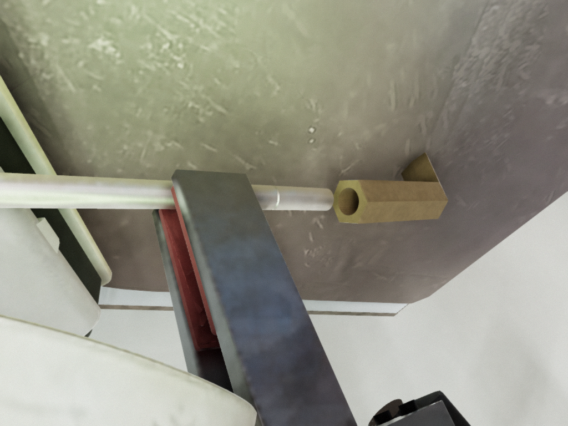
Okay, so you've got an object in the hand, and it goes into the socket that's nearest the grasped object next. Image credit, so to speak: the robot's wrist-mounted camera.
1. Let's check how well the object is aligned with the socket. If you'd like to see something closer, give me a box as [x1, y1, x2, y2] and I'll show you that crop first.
[270, 120, 390, 240]
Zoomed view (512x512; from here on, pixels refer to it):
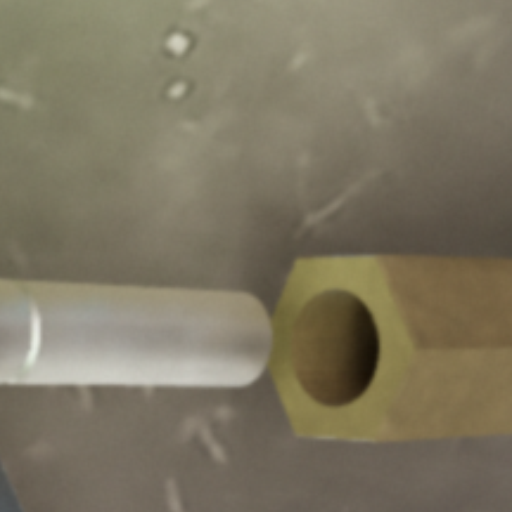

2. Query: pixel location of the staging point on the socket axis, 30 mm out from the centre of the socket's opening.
(54, 351)

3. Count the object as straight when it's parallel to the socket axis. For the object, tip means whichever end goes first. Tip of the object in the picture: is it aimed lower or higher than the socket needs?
lower

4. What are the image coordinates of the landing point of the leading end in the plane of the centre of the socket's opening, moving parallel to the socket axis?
(280, 338)

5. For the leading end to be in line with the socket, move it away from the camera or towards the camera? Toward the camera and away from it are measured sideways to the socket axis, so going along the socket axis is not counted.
Towards

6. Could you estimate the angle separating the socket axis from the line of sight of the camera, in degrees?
43°

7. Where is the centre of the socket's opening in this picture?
(333, 347)

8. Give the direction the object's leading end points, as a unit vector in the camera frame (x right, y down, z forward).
[0.79, 0.00, 0.61]

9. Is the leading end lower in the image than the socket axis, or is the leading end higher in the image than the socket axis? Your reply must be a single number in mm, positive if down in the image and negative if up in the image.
-0.8

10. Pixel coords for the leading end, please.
(245, 339)

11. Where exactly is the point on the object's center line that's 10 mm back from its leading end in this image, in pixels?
(155, 336)
